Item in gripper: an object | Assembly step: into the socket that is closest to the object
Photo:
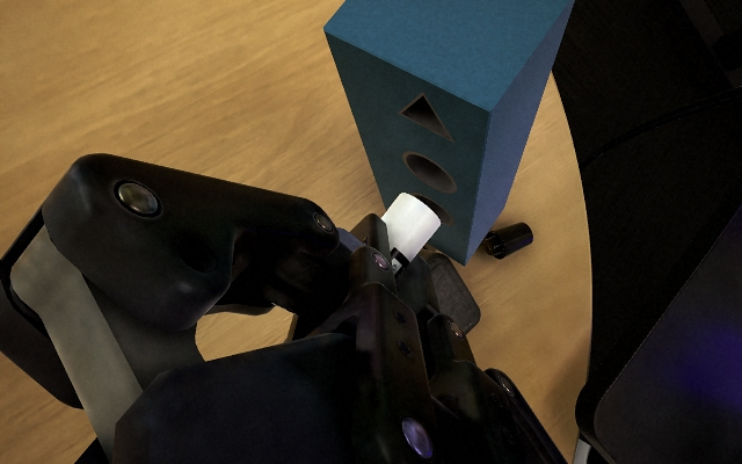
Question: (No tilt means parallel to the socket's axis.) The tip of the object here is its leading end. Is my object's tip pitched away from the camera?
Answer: No.

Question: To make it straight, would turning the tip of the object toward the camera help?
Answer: No

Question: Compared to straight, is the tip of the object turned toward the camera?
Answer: Yes

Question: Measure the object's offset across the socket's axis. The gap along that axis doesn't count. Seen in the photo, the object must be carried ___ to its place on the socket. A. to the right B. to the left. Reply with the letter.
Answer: B

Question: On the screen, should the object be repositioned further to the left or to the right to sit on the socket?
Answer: It should be repositioned further to the left.

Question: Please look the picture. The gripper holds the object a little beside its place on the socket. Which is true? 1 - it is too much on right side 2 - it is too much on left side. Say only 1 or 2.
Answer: 1

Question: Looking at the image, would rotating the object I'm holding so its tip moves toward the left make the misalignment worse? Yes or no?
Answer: No

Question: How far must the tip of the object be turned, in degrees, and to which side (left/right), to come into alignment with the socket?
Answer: 3.0 degrees, left

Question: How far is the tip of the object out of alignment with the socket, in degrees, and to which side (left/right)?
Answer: 3.0 degrees, right

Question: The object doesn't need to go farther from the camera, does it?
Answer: No, it doesn't.

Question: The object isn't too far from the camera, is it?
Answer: Yes, it is.

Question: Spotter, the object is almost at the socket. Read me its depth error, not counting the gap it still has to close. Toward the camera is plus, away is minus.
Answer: -4.2 mm
